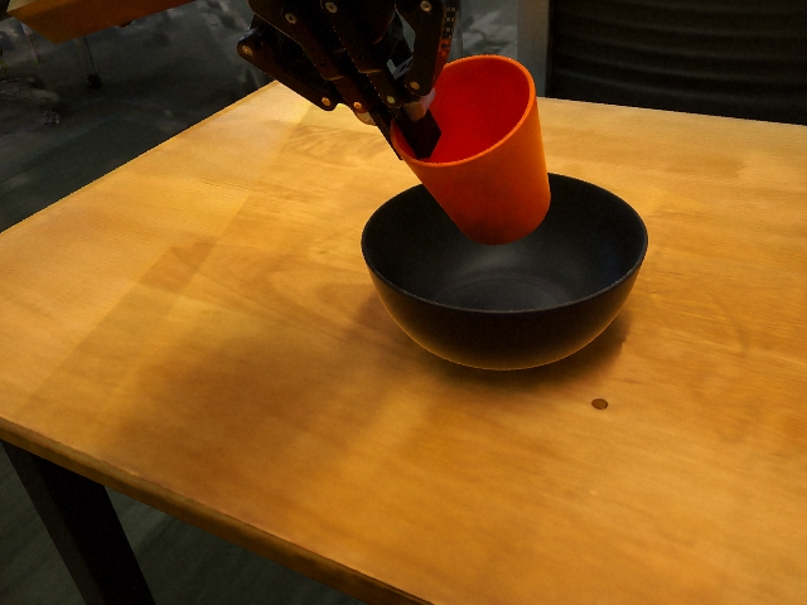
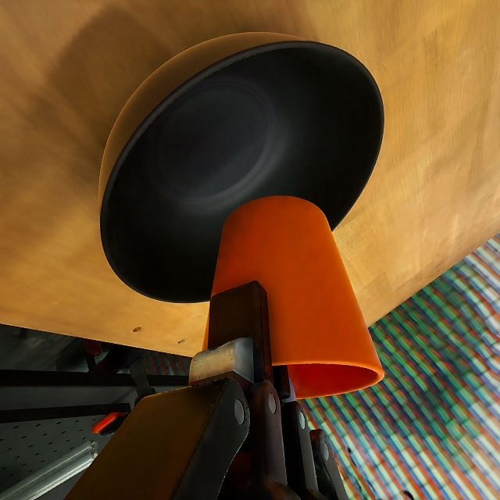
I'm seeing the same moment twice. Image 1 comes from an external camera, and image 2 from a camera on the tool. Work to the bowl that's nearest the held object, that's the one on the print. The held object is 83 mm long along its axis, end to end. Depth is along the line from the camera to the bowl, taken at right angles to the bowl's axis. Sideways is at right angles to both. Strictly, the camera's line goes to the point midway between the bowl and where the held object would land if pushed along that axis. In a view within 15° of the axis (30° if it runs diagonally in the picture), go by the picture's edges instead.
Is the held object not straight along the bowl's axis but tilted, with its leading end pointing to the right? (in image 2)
yes
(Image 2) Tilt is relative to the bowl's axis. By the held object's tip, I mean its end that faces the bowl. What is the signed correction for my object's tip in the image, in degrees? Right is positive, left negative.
-25.7°
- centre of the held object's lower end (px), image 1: (504, 209)
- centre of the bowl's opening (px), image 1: (501, 229)
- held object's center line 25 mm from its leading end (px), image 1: (492, 182)
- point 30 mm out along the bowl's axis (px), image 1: (501, 185)
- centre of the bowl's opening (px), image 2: (260, 207)
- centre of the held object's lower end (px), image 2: (274, 225)
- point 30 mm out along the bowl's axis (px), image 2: (288, 244)
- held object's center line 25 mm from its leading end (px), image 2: (277, 265)
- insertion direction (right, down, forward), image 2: [-0.47, -0.70, 0.53]
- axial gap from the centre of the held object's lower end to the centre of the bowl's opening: 14.2 mm
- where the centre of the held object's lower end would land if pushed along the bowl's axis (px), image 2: (261, 209)
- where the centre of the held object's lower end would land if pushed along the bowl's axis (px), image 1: (504, 230)
